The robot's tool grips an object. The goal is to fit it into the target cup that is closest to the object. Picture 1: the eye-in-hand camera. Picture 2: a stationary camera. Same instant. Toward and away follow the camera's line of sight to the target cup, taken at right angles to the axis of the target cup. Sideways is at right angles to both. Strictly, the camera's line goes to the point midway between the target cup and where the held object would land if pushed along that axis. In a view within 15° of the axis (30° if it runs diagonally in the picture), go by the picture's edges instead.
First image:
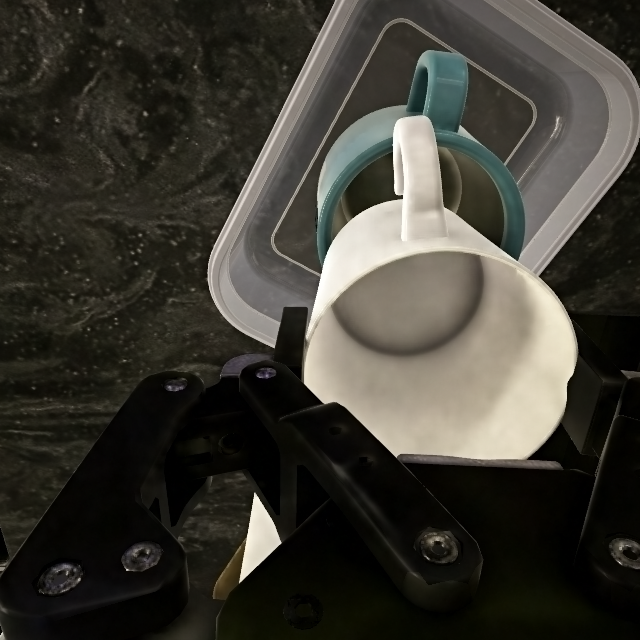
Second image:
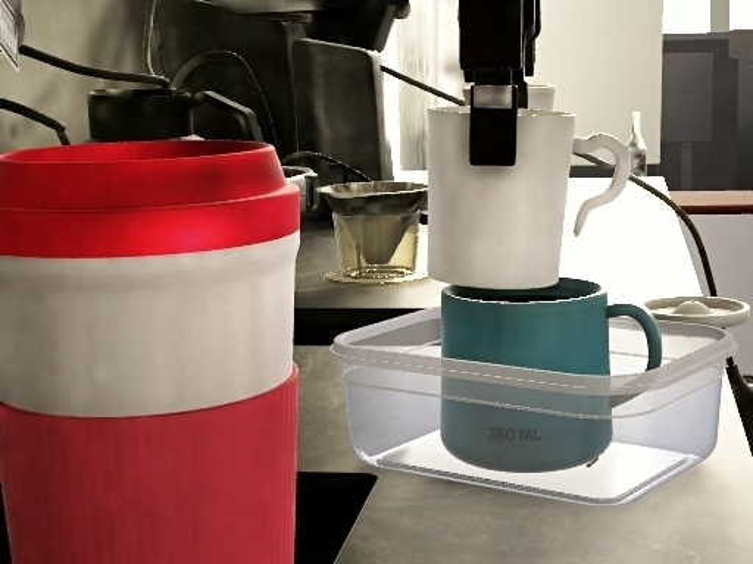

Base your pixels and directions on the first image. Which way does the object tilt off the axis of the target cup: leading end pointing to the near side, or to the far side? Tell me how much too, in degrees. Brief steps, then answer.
If it were straight, the object would be seen about 23° from end-on
It's seen about 20° from end-on
Its tail end leans 23 - 20 = 3° to the near side, so its leading end points to the far side
Final answer: 3° to the far side
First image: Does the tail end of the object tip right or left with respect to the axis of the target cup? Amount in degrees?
1° right
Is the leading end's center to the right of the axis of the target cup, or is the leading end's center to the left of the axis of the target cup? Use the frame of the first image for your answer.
Left
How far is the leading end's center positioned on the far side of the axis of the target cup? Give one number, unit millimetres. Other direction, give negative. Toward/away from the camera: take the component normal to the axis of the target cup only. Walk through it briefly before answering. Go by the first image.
The first image: leading end at (403, 280), target cup at (420, 239)
The second image: leading end at (492, 278), target cup at (523, 288)
Let g be the gap along the axis, d the offset away from the first image's camera, and s the offset to the right in the first image
s ≈ -11.6 mm
In the first image it looks 12.2 mm out along the axis: 0.34 g + 0.94 d + 0.07 s = 12.2
In the second image it looks 5.4 mm out along the axis: 0.99 g - 0.06 d - 0.16 s = 5.4
Solving: g = 4.3 mm, d = 12.3 mm
Final answer: +12.3
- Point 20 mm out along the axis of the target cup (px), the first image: (427, 257)
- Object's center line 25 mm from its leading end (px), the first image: (410, 302)
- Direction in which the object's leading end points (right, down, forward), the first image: [0.03, -0.38, 0.92]
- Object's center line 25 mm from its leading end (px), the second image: (495, 228)
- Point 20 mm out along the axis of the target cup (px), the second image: (523, 248)
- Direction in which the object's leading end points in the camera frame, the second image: [-0.04, 0.98, 0.17]
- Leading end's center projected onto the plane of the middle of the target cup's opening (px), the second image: (492, 286)
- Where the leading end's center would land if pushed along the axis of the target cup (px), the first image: (402, 276)
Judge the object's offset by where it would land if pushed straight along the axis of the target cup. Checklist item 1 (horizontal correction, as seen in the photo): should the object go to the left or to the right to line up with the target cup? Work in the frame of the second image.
Right
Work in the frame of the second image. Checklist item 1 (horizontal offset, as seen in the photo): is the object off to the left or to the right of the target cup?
Left
